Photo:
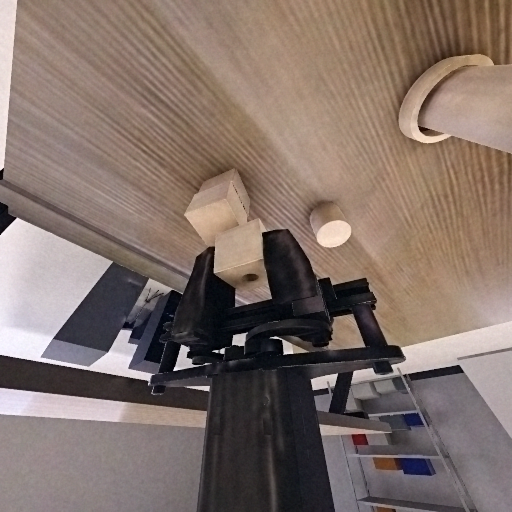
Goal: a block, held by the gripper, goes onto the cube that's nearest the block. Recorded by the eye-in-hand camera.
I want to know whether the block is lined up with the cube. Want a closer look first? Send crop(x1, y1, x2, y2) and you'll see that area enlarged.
crop(130, 130, 340, 340)
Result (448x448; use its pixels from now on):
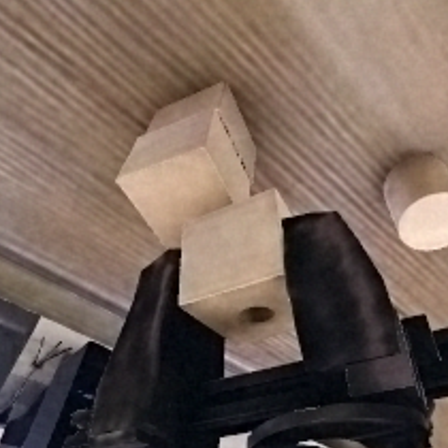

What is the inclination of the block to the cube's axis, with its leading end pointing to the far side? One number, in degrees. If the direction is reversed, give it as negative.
-11.2

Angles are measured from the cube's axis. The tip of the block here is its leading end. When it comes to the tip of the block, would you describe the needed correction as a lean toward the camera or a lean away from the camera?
Away

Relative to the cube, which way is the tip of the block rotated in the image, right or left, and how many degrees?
Left, 7.0 degrees

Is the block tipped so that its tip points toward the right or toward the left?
Its tip points toward the left.

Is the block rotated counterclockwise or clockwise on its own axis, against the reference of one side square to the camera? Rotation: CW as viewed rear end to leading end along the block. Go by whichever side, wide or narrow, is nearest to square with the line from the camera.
Counterclockwise
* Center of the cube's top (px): (184, 206)
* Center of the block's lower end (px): (250, 234)
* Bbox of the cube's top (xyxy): [113, 146, 248, 254]
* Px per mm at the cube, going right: 3.4
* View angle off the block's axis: 51.2 degrees
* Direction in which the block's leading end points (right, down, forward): [-0.08, -0.83, 0.55]
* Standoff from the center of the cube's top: 7 mm
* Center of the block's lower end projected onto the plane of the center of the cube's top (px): (251, 220)
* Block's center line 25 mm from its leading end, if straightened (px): (247, 295)
